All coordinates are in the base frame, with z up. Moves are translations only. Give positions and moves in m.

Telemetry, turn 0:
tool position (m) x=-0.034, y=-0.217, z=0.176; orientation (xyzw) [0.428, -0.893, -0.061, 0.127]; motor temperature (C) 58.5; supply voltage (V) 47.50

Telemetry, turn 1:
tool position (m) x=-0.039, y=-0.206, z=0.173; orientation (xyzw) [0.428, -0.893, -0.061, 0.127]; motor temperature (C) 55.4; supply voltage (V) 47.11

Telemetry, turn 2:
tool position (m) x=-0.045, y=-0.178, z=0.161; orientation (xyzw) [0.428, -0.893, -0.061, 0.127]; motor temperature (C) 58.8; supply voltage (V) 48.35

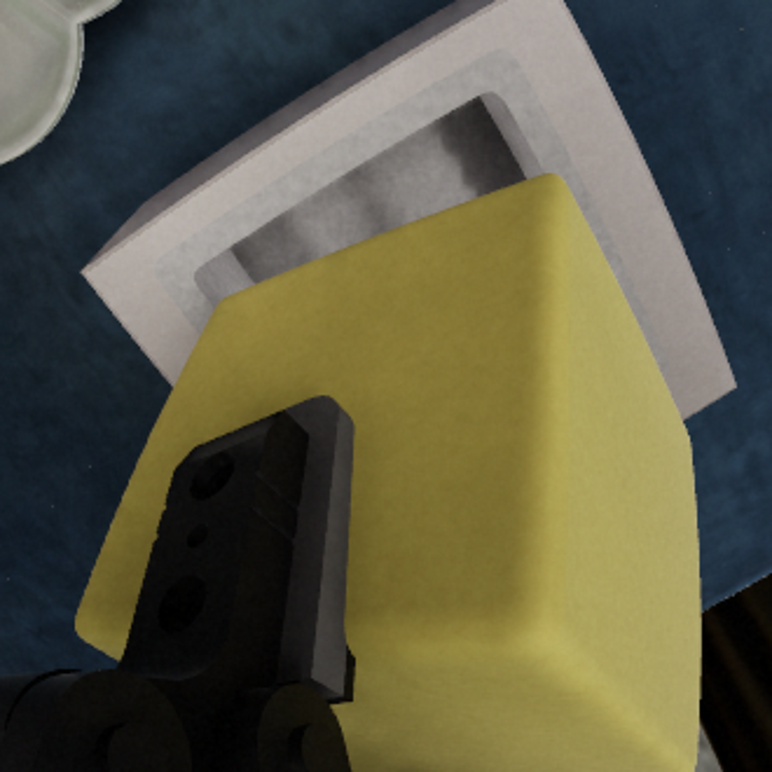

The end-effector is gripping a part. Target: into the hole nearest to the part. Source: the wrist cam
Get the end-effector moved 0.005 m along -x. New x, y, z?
x=-0.050, y=-0.178, z=0.161

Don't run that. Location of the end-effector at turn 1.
x=-0.039, y=-0.206, z=0.173

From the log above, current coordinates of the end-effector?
x=-0.045, y=-0.178, z=0.161

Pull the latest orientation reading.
[0.428, -0.893, -0.061, 0.127]

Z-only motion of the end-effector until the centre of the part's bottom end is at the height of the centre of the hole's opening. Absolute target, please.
x=-0.045, y=-0.178, z=0.139
